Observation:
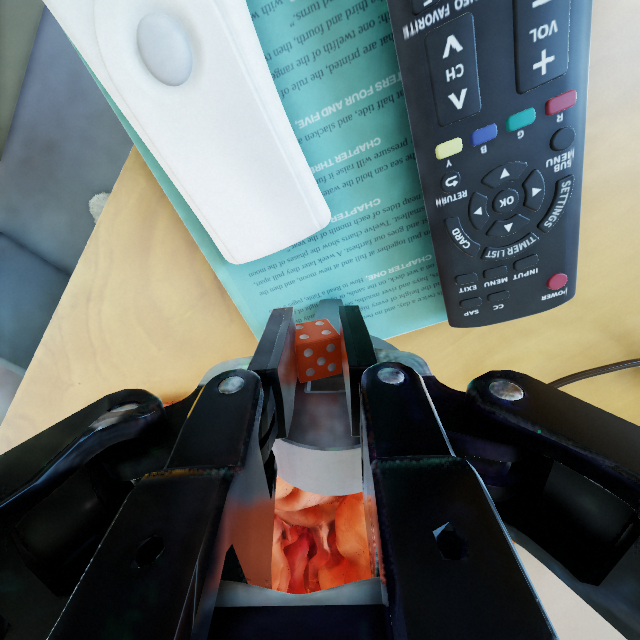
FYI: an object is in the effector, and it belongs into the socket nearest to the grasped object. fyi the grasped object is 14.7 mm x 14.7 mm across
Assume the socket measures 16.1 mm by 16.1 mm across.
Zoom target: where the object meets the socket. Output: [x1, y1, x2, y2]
[230, 290, 370, 430]
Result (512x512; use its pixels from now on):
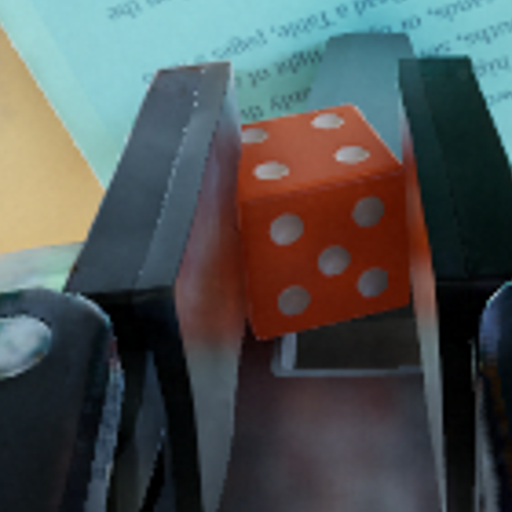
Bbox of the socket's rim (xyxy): [280, 251, 465, 370]
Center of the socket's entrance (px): x=371, y=306
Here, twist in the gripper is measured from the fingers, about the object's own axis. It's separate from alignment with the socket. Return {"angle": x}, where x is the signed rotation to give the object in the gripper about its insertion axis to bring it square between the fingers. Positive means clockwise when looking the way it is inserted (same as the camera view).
{"angle": 17}
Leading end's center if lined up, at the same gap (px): x=371, y=298
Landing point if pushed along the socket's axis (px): x=314, y=290
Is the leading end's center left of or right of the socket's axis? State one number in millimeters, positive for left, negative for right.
5.3
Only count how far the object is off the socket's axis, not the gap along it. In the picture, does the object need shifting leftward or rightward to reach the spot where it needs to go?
It needs shifting rightward.
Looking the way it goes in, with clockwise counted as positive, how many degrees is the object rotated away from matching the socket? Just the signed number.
-19
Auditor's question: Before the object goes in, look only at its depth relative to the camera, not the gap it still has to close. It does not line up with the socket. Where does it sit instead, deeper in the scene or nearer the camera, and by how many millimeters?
Deeper in the scene, 2.8 mm
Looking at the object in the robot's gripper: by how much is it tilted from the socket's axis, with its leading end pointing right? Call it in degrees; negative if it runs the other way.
1
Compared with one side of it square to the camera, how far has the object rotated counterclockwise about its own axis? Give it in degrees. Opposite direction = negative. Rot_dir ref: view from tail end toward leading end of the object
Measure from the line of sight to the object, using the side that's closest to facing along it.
13
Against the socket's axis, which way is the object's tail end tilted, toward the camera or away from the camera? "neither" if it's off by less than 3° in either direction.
Away
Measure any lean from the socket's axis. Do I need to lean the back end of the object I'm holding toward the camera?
Yes.
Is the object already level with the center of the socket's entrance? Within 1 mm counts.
Yes
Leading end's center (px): x=314, y=282
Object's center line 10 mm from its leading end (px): x=306, y=191
